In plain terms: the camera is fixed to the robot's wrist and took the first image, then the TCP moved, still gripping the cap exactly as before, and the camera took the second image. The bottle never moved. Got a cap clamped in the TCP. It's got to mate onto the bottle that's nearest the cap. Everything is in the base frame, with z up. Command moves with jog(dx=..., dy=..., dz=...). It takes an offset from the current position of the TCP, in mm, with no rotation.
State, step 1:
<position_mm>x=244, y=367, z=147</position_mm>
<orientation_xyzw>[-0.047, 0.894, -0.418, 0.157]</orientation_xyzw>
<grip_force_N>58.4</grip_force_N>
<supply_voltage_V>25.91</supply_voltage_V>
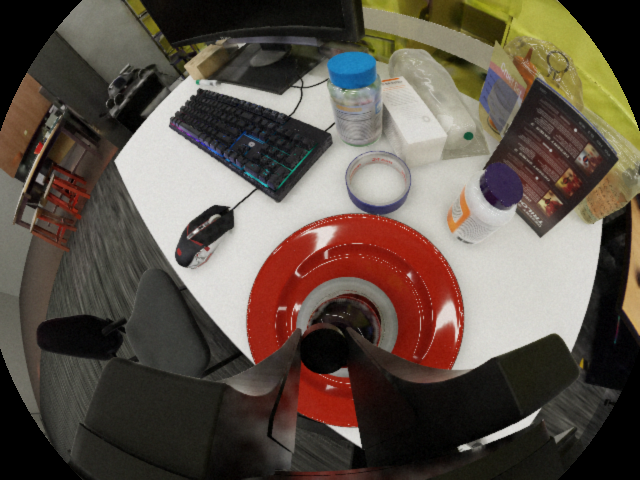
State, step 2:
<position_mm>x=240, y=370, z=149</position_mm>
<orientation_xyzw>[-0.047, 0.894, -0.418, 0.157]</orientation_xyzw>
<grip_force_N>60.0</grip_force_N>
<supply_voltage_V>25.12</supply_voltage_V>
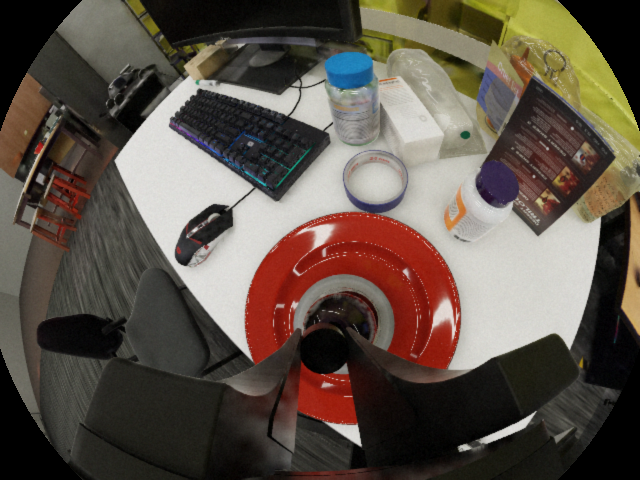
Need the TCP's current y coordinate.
370 mm
